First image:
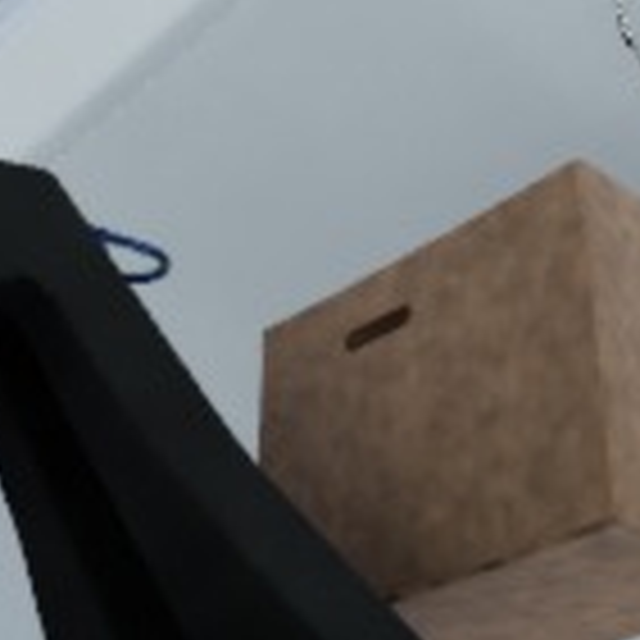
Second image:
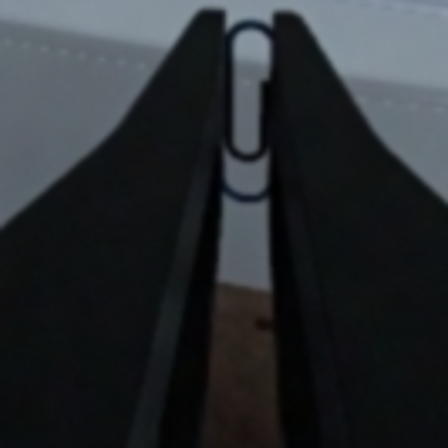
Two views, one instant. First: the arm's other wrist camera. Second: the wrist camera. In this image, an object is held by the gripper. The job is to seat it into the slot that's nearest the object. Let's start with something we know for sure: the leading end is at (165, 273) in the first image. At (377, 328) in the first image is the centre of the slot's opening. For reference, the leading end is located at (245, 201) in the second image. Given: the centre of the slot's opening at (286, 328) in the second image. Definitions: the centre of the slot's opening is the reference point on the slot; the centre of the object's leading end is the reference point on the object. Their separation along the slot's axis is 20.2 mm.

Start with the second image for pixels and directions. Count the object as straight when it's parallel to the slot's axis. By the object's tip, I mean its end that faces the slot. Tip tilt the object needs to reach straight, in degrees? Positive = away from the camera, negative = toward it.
-3°
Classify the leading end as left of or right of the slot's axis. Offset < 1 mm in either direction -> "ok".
Left
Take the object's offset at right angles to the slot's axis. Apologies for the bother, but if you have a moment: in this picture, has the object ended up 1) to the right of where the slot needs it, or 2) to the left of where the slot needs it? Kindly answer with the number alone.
2
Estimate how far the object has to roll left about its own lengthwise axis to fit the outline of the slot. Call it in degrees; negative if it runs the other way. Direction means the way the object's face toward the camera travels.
-3
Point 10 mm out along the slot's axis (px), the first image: (308, 293)
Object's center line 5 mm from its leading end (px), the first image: (121, 259)
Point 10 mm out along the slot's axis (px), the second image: (301, 281)
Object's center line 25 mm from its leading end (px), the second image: (247, 41)
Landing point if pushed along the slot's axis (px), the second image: (219, 304)
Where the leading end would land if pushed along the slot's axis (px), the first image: (310, 344)
